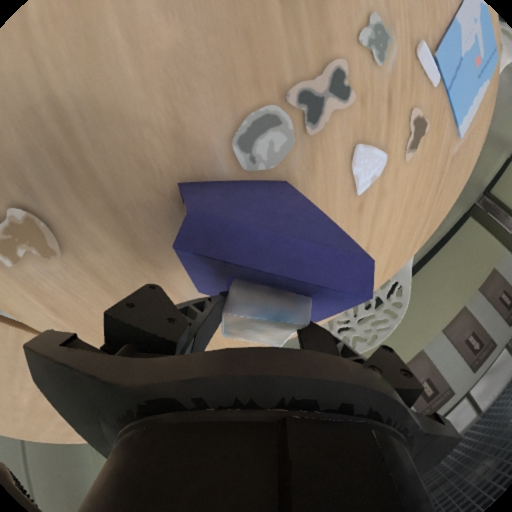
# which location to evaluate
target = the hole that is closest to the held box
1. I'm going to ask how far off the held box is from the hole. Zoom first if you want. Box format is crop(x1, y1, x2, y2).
crop(200, 220, 370, 390)
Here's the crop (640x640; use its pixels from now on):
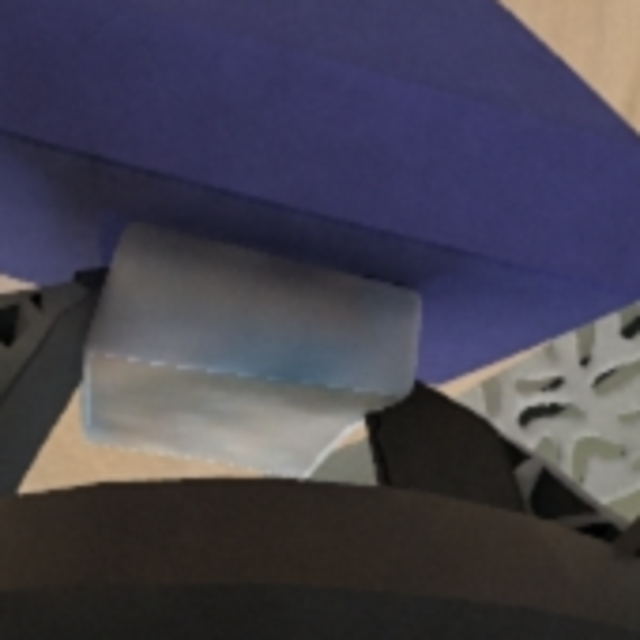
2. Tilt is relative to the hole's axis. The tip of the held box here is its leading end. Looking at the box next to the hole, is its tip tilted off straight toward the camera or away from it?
Its tip is tilted off away from the camera.
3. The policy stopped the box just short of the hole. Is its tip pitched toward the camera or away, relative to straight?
Its tip is pitched away from the camera.
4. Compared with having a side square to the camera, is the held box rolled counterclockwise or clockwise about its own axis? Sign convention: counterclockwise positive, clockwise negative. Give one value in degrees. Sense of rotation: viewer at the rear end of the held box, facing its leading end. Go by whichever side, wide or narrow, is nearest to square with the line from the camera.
-4.9
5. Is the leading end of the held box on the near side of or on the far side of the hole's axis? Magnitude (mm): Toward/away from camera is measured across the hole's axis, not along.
Can't tell exactly from this view: probably between 8.0 mm to the near side and 6.0 mm to the far side. I'd look again from closer, or from another side.
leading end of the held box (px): (243, 327)
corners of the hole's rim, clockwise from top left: (93, 202), (410, 284), (328, 349), (105, 291)
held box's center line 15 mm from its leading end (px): (227, 397)
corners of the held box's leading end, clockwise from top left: (125, 209), (424, 288), (327, 408), (108, 351)
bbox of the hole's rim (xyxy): [93, 202, 410, 349]
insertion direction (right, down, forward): [0.24, -0.89, 0.40]
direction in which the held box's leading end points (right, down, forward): [0.22, -0.77, 0.60]
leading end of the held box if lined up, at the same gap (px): (223, 324)
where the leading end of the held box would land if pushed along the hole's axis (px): (251, 291)
